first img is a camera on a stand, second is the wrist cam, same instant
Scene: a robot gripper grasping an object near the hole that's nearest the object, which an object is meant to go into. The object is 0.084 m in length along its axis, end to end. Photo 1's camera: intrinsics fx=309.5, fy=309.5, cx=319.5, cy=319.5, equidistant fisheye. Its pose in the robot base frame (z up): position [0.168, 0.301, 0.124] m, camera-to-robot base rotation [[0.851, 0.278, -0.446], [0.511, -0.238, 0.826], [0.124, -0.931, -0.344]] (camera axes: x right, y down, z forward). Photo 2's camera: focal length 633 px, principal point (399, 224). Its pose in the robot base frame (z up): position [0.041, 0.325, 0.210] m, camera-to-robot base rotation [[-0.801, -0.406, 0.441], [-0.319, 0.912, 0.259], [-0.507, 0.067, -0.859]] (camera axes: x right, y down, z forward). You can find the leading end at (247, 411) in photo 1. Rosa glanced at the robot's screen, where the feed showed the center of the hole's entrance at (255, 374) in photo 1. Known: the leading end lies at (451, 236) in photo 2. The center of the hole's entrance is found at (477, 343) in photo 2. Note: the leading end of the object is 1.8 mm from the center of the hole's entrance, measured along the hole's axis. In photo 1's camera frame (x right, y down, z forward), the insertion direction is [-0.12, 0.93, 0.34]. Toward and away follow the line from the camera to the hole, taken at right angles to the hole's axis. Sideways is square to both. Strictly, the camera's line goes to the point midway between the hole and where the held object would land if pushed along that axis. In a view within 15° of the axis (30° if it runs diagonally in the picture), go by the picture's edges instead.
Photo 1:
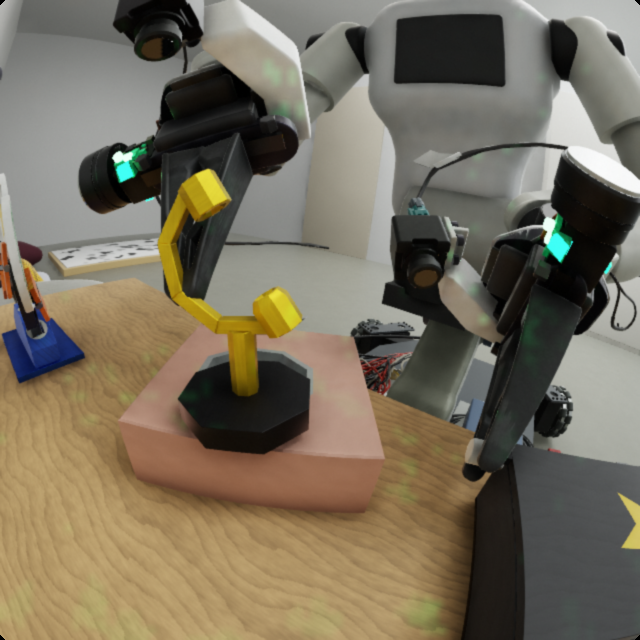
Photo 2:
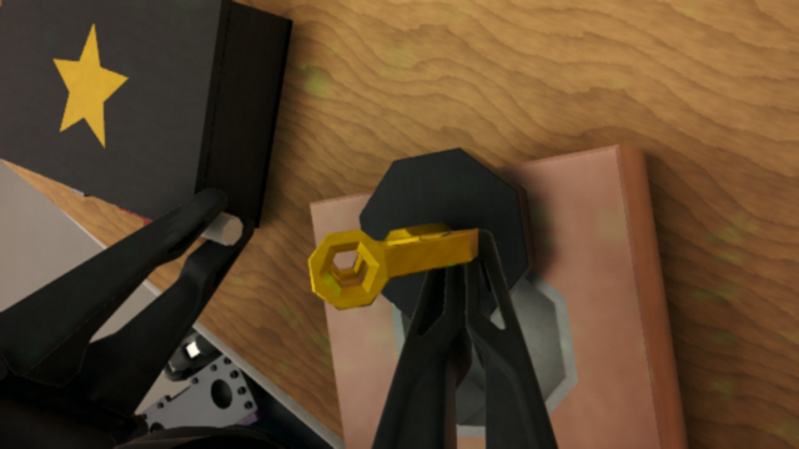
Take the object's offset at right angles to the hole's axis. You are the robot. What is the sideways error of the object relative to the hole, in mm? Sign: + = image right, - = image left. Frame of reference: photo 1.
-3.0 mm

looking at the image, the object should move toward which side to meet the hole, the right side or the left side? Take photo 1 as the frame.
the right side

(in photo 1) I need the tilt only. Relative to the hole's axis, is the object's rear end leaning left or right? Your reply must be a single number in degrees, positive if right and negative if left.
-5

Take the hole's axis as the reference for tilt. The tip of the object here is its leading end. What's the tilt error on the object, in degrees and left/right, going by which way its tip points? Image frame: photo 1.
5° right

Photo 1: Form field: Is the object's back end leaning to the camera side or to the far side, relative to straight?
The back end leans 2° to the far side.

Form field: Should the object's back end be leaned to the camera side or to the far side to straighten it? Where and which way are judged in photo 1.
The back end should be leaned 2° to the camera side.

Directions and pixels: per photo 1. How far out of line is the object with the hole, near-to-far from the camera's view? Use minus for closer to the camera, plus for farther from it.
-30.5 mm

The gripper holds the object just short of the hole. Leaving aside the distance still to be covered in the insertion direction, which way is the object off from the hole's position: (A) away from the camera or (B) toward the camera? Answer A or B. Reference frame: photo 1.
B
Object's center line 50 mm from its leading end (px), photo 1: (239, 278)
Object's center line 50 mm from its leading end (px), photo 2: (365, 257)
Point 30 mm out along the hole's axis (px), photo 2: (427, 371)
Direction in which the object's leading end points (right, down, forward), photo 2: [0.43, -0.07, 0.90]
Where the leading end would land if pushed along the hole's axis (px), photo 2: (454, 235)
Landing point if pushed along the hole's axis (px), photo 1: (247, 415)
